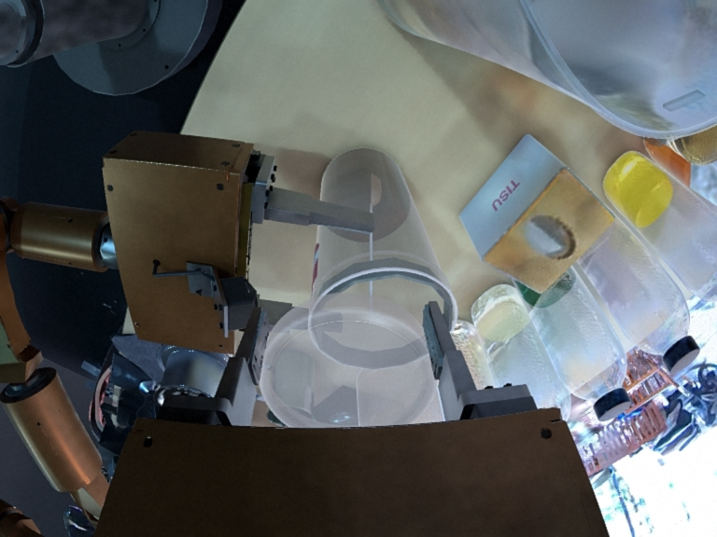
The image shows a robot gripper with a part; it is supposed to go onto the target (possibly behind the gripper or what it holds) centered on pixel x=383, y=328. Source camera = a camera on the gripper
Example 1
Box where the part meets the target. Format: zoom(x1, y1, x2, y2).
zoom(180, 140, 560, 520)
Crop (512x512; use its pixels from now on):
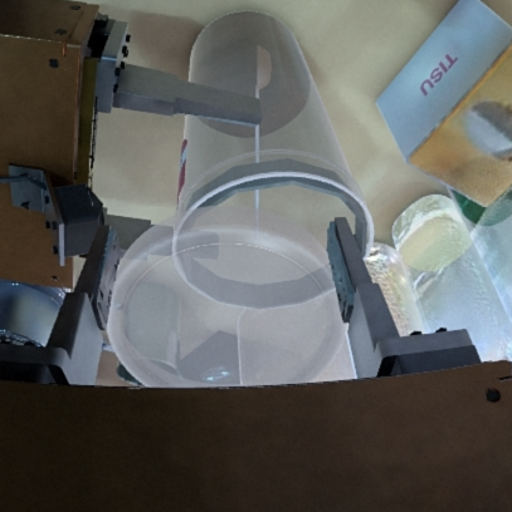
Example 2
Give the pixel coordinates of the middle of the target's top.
(274, 254)
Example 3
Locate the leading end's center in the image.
(226, 307)
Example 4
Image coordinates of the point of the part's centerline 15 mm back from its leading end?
(226, 329)
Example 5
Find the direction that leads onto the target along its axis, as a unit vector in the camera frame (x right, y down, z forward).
[-0.06, -0.64, 0.76]
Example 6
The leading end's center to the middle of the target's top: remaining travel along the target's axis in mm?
28.5 mm
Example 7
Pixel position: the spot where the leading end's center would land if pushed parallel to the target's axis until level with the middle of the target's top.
(223, 256)
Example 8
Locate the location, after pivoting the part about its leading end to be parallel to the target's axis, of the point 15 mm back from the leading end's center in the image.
(228, 337)
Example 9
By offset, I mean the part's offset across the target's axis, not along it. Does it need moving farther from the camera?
Yes.
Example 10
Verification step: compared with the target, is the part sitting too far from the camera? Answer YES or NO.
NO
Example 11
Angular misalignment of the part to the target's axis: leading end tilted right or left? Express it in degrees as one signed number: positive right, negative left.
0
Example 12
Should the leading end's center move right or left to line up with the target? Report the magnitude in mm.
Right, 23.3 mm
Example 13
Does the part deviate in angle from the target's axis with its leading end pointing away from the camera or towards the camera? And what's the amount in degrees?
Away, 17°
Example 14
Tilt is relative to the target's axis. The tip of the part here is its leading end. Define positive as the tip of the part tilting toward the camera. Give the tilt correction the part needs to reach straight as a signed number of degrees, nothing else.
17
